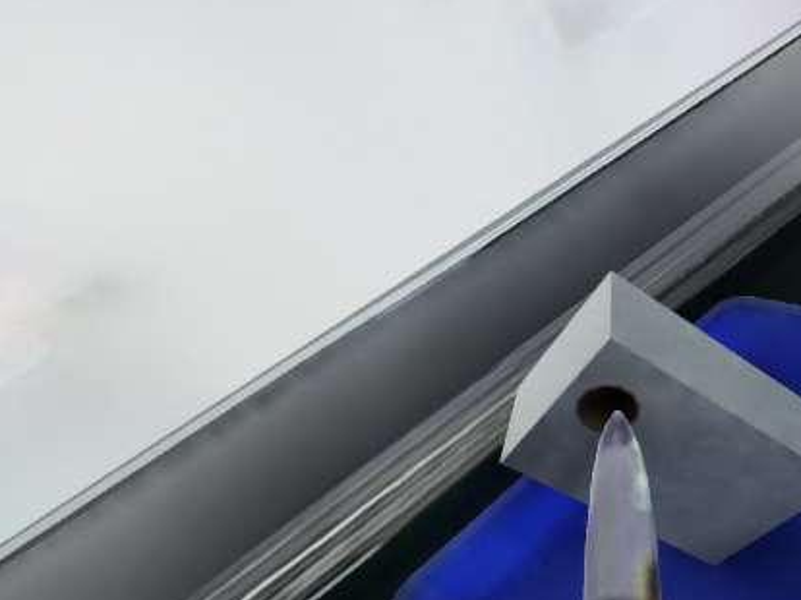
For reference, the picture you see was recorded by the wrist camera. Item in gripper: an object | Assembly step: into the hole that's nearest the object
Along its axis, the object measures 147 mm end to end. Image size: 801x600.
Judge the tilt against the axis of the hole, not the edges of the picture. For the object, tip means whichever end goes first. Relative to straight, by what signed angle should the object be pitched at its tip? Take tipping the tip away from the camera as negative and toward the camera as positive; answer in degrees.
+5°
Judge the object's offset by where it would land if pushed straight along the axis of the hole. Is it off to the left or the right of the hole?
right
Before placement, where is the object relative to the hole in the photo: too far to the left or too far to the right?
It's too far to the right.
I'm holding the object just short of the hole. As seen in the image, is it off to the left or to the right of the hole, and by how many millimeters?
To the right, 2.8 mm
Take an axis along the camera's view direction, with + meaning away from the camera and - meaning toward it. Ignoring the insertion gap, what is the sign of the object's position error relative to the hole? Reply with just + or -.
-
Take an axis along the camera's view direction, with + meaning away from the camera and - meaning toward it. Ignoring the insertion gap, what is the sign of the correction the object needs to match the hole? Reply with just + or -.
+
